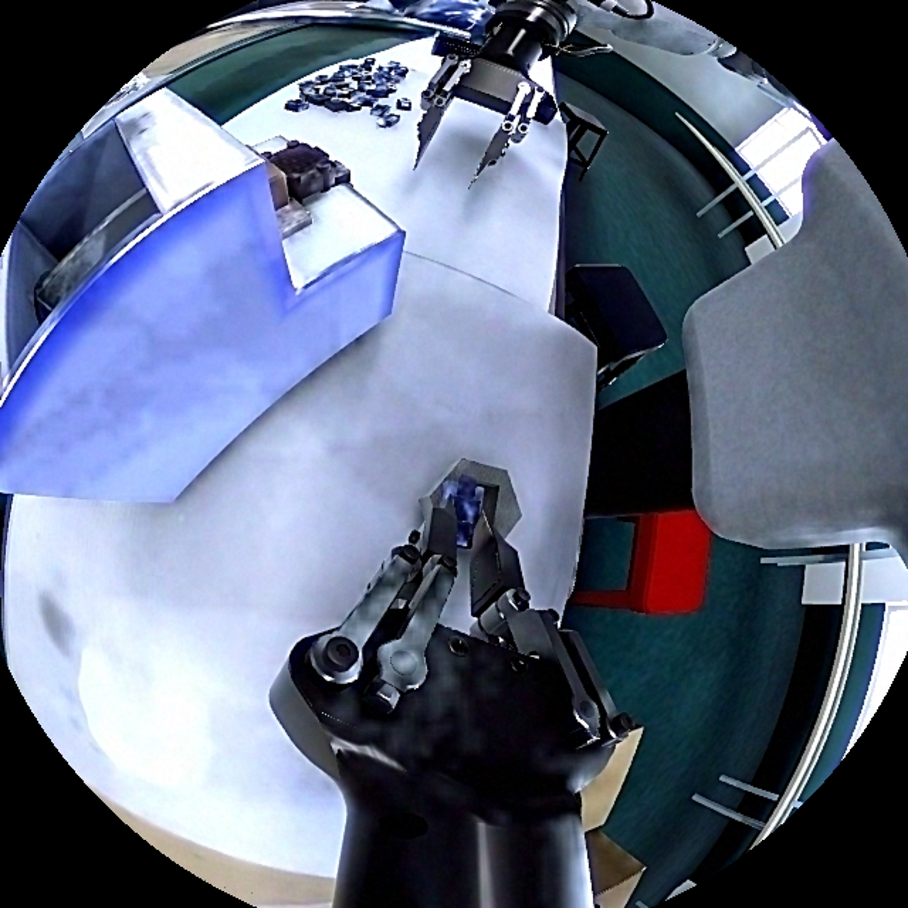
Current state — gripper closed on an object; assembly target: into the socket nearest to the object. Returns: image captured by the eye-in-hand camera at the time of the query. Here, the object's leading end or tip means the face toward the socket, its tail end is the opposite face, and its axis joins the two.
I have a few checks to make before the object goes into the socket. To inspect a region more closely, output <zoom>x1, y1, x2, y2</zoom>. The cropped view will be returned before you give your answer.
<zoom>380, 440, 530, 590</zoom>
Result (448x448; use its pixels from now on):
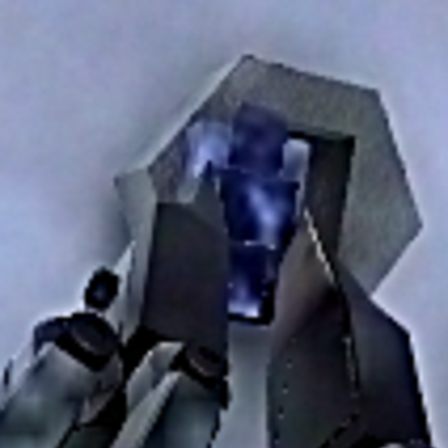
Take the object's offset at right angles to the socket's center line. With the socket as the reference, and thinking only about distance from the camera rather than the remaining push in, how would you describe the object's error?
Closer to the camera than the target
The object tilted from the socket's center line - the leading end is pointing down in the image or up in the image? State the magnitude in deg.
0°
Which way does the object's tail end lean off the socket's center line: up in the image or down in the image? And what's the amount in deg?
0°
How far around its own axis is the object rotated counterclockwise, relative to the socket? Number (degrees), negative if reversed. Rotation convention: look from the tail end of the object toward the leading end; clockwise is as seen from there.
1
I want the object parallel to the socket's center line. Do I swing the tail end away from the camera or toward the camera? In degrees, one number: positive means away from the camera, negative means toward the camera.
-1
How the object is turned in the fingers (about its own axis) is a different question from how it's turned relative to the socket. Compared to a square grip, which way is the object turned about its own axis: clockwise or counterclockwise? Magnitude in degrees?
counterclockwise, 17°
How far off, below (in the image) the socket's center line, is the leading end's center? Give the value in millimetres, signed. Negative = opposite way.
1
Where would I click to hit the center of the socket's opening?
[293, 198]
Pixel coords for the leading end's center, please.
[228, 211]
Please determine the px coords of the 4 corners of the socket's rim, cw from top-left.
[254, 111], [356, 136], [332, 283], [226, 264]
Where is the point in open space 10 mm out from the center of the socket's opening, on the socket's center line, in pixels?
[316, 195]
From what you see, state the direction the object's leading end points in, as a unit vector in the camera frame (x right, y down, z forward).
[-0.32, 0.20, 0.93]
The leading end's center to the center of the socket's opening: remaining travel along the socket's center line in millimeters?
0 mm
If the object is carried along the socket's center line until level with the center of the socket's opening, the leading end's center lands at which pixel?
[227, 211]
